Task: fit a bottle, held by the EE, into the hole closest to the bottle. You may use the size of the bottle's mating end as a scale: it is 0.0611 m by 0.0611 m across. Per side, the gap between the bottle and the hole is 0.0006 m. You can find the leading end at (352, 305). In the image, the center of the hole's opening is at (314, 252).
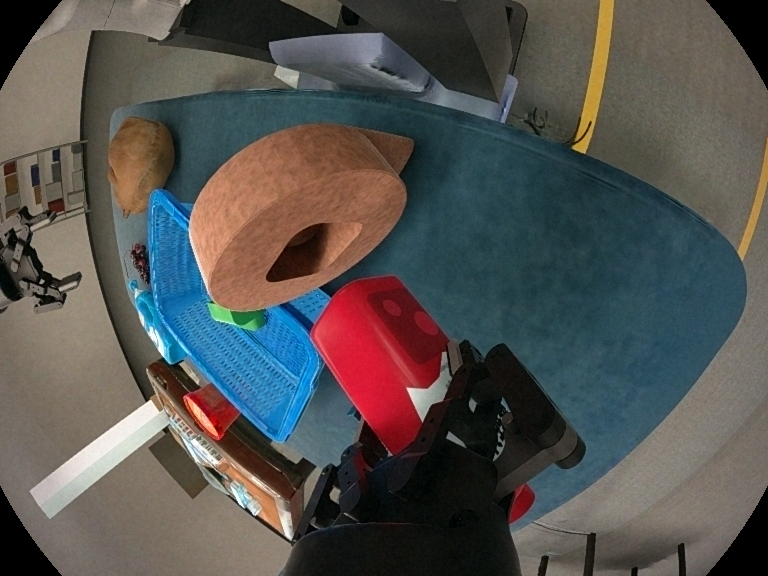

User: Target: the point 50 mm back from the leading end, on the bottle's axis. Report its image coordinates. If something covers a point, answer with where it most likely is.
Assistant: (396, 363)
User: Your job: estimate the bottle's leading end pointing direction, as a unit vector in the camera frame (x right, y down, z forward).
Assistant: [-0.59, -0.73, 0.35]
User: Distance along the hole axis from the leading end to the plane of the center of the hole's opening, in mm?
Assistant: 41.4 mm
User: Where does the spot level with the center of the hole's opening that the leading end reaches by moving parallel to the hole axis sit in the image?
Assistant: (323, 256)
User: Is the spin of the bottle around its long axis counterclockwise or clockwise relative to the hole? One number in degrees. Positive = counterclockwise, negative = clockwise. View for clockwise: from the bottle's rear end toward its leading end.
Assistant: 0
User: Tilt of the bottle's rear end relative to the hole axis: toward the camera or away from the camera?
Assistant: toward
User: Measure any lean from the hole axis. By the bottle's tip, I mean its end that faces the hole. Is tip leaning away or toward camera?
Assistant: away
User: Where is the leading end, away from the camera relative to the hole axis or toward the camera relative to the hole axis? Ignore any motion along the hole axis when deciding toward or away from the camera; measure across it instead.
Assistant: away
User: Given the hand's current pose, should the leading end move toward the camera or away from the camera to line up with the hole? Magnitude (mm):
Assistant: toward, 14.1 mm
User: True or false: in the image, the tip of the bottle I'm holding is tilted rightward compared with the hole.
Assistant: False
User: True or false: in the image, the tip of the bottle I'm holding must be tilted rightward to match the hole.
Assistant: True
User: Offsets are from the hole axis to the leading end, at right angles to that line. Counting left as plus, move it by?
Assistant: 4.1 mm
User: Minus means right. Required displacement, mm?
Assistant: 4.1 mm
